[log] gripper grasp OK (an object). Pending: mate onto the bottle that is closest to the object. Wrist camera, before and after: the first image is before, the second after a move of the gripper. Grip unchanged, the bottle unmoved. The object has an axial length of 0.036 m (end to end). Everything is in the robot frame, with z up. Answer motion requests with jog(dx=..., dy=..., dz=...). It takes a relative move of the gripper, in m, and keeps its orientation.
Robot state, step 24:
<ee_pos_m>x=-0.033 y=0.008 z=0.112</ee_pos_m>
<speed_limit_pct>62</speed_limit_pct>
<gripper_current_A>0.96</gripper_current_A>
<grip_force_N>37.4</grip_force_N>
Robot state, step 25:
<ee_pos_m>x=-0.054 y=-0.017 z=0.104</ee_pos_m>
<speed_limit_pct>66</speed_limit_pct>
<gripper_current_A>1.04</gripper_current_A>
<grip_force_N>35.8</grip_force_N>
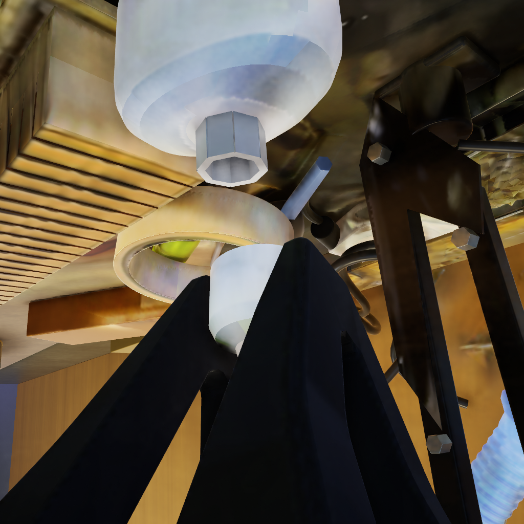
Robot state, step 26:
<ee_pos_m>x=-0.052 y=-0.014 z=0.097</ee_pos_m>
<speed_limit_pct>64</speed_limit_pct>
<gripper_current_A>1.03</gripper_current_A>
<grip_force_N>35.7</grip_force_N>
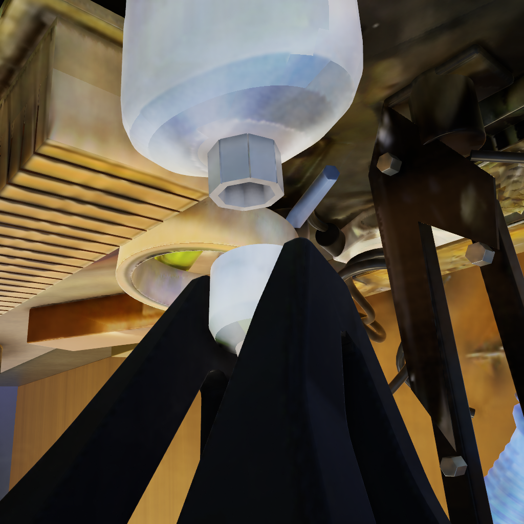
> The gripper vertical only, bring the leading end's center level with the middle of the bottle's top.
jog(dx=0.000, dy=0.000, dz=-0.013)
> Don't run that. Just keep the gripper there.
jog(dx=0.000, dy=0.000, dz=0.000)
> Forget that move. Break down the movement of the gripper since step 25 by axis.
x=0.002 y=0.003 z=-0.007
